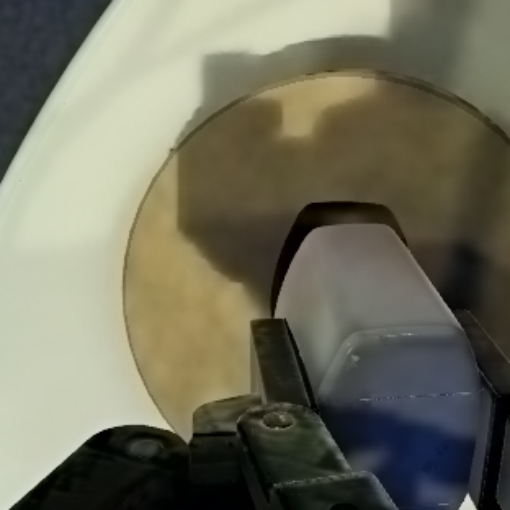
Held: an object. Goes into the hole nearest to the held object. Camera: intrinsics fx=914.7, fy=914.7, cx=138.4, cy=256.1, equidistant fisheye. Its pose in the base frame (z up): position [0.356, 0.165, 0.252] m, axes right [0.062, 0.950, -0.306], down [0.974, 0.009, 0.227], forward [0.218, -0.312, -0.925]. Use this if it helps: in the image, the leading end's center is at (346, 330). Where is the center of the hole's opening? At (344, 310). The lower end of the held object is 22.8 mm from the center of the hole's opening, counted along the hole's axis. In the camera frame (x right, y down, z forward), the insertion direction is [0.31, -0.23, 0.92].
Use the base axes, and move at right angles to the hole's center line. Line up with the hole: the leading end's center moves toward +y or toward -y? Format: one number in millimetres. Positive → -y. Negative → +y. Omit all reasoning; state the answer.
+2.4
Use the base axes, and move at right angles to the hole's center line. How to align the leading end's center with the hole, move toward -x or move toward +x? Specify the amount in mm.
2.7 mm +x
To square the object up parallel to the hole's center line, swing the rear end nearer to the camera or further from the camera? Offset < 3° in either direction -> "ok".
nearer
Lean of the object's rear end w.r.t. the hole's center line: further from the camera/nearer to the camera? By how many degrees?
6.7° further
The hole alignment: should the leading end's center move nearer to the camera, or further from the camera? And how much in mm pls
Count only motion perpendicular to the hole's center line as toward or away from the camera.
3.3 mm further
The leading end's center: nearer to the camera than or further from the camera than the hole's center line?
nearer
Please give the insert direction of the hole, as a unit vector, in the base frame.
[0.00, 0.00, -1.00]
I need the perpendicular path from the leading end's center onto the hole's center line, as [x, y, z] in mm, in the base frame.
[2.7, -2.4, 0.0]
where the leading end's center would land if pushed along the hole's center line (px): (355, 298)
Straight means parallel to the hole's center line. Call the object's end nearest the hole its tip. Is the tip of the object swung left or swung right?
It's swung left.
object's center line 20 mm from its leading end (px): (367, 384)
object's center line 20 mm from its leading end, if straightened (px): (335, 364)
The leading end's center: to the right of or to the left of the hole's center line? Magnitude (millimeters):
1.5 mm right
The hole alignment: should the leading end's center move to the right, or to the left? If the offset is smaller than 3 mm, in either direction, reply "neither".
neither
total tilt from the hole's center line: 20.2°
